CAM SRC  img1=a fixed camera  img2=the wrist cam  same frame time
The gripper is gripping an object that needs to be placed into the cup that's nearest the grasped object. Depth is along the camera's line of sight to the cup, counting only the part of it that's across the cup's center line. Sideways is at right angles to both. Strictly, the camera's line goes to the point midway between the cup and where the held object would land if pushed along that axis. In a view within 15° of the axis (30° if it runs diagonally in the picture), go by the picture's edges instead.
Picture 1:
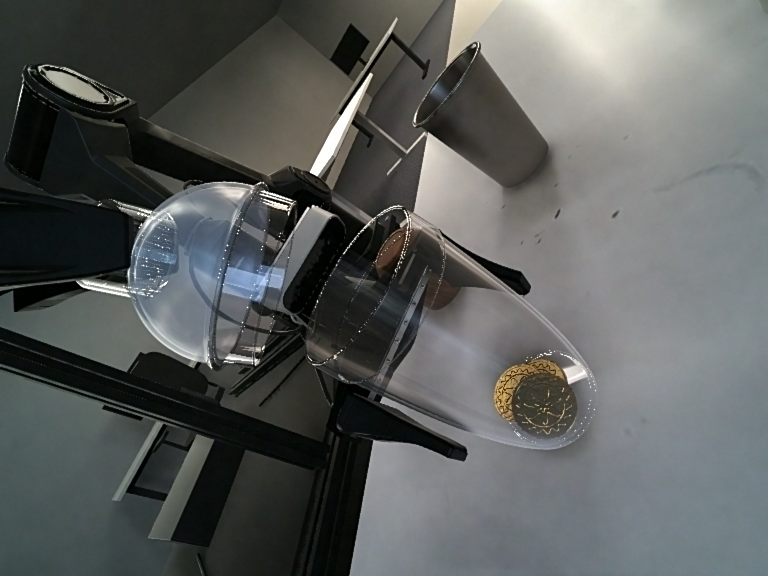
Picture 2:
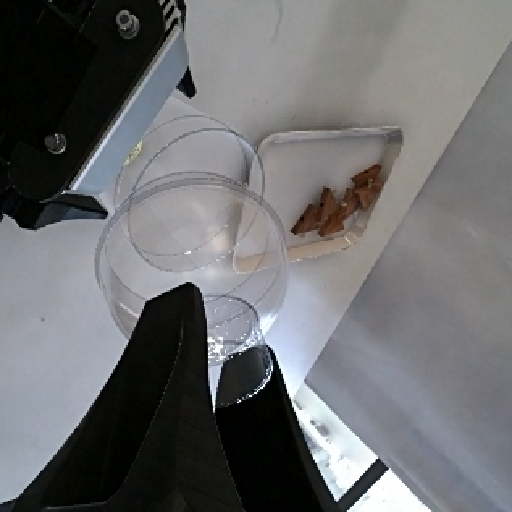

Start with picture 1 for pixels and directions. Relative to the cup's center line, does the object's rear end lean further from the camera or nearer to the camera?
further
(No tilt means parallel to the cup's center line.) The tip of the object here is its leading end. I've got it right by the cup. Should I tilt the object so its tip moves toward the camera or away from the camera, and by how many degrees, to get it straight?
Tip away from the camera, 12°
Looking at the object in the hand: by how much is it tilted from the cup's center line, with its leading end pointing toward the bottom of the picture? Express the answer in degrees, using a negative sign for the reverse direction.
-16
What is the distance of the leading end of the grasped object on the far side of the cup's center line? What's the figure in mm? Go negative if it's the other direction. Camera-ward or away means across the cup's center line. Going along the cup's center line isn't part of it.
11
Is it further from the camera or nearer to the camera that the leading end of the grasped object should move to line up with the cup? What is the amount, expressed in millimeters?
11 mm nearer
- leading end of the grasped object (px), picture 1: (277, 284)
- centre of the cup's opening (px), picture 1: (351, 281)
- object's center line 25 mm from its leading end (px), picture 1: (222, 271)
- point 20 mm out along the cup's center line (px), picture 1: (315, 259)
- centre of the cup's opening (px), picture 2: (201, 208)
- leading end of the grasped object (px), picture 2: (188, 248)
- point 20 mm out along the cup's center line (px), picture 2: (219, 226)
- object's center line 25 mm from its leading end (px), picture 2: (195, 282)
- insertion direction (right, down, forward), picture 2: [-0.46, -0.59, 0.67]
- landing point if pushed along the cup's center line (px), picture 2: (165, 221)
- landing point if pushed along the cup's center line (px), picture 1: (326, 310)
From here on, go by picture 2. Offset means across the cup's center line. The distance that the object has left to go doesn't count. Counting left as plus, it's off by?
19 mm
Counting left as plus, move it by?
-19 mm
